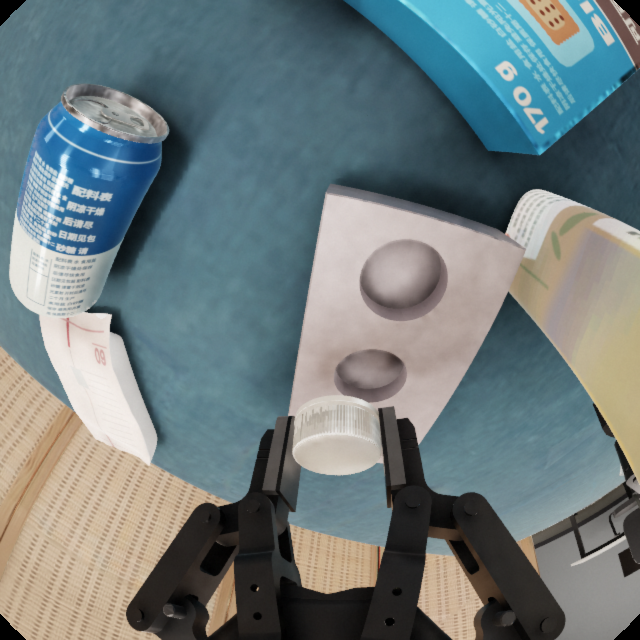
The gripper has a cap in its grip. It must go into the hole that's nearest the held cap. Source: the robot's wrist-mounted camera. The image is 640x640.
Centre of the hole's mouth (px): x=370, y=378
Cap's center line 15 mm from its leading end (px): x=336, y=451
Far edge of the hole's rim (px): x=369, y=402
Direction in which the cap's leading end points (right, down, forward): [0.06, -0.58, 0.81]
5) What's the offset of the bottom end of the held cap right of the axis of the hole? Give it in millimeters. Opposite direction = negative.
-15
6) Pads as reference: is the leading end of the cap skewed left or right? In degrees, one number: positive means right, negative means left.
0.4
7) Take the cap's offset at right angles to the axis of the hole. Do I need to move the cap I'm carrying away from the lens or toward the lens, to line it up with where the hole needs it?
I need to move it away from the lens.
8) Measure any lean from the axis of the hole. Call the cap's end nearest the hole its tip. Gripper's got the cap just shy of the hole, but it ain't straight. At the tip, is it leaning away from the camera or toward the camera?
Toward
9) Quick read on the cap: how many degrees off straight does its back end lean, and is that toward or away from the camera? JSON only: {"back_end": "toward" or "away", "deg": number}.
{"back_end": "away", "deg": 3.0}
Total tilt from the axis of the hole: 3.4°
